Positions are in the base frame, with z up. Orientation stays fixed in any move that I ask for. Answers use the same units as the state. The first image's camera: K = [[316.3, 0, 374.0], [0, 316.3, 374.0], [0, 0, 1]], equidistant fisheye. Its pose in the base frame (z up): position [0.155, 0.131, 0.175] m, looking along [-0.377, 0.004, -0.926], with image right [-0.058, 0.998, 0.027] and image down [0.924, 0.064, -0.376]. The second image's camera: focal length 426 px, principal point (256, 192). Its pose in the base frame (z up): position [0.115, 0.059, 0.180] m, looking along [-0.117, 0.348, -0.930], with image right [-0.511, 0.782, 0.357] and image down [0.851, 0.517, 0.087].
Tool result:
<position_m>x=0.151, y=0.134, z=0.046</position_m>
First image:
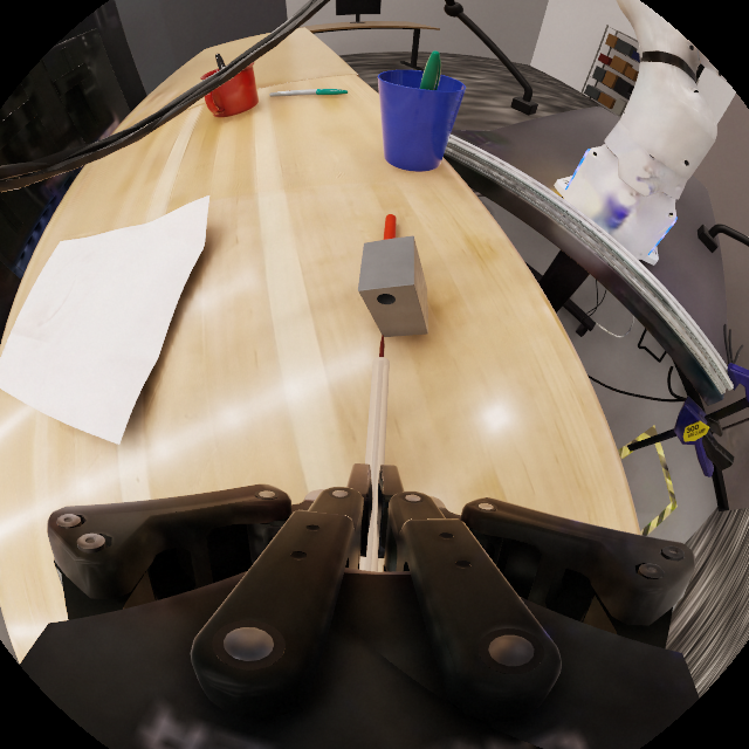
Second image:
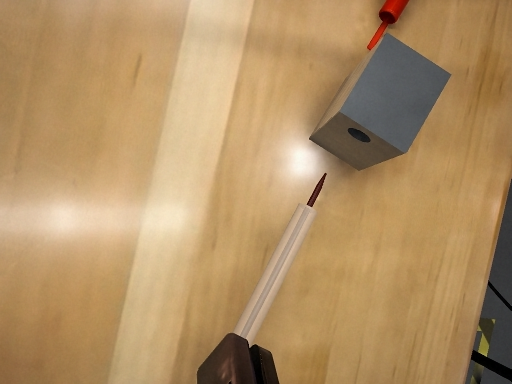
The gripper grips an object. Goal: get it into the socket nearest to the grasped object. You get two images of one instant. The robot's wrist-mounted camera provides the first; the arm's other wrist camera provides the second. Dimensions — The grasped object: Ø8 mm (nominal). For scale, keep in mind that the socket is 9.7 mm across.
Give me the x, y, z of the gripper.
x=0.151, y=0.134, z=0.046
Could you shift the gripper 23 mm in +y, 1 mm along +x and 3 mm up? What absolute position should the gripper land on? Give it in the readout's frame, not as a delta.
x=0.152, y=0.157, z=0.049
